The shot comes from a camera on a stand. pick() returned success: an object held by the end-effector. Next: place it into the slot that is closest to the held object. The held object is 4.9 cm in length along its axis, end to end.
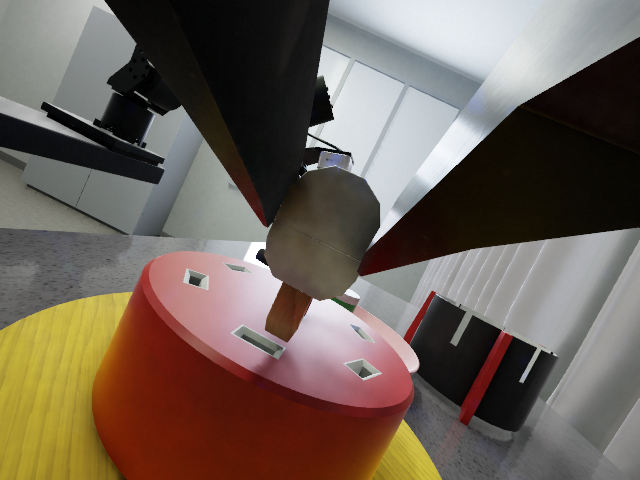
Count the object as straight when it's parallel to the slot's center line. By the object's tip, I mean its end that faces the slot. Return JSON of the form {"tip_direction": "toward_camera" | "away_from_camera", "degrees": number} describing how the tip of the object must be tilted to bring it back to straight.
{"tip_direction": "toward_camera", "degrees": 4}
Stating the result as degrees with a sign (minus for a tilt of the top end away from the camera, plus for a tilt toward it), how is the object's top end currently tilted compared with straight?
+4°
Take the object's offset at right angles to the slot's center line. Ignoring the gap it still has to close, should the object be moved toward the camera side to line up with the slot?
Yes
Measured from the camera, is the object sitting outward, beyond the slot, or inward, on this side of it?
Outward
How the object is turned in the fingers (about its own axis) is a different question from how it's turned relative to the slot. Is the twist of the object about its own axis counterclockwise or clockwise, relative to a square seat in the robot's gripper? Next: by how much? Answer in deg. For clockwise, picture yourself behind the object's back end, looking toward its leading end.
Counterclockwise, 1 degree
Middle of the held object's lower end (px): (276, 335)
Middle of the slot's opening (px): (259, 341)
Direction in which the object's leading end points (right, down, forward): [-0.42, 0.90, 0.13]
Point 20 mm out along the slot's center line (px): (291, 274)
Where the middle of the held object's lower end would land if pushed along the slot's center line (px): (273, 340)
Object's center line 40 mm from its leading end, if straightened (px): (339, 207)
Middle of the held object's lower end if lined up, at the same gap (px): (261, 335)
